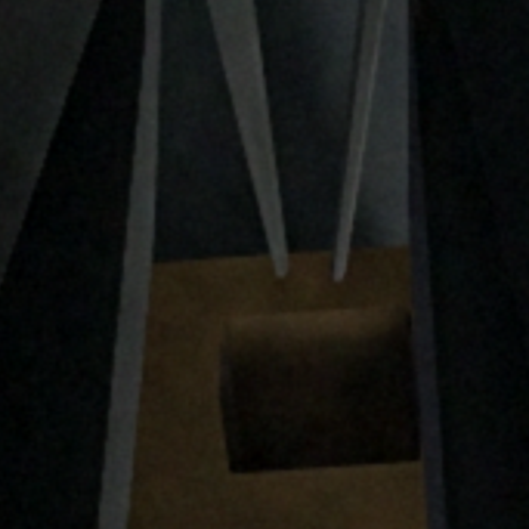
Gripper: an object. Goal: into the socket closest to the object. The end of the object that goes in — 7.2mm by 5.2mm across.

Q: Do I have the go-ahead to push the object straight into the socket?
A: No. Tilt the object's rear end 2.3° to the far side, pivoting on its leading end. Roll it 9.4° counterclockwise, as seen from its rear end. Then slide it straight in.
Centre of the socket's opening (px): (320, 388)
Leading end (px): (309, 270)
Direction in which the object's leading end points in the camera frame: [0.06, 0.45, 0.89]
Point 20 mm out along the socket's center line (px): (307, 247)
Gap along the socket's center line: 17 mm
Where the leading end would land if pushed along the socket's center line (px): (319, 389)
